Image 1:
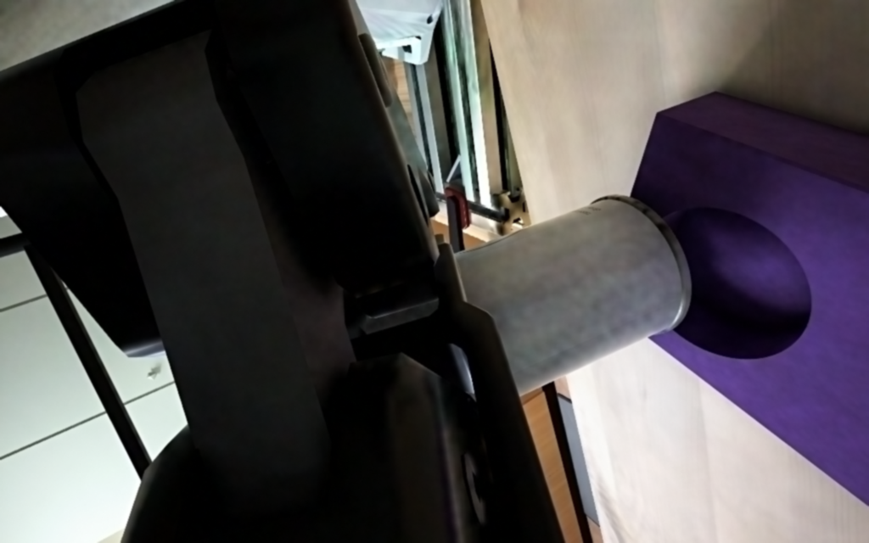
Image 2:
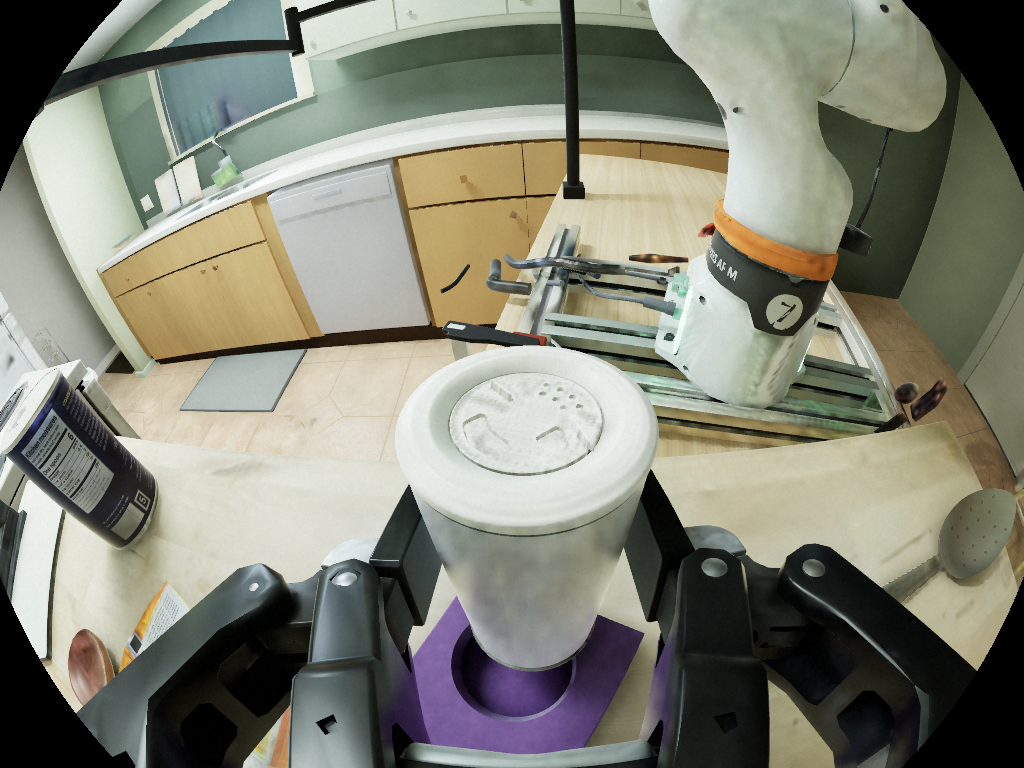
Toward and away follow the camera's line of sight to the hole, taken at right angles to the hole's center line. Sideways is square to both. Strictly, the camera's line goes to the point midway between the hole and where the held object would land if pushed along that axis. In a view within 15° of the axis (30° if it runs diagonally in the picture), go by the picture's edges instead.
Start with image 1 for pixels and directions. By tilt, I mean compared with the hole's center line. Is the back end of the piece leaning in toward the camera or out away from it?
away
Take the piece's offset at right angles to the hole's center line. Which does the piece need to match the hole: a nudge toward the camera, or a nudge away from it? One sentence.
It needs a nudge toward the camera.
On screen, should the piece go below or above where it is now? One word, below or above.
below
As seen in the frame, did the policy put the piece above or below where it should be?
Above
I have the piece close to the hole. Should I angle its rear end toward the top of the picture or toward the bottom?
Bottom
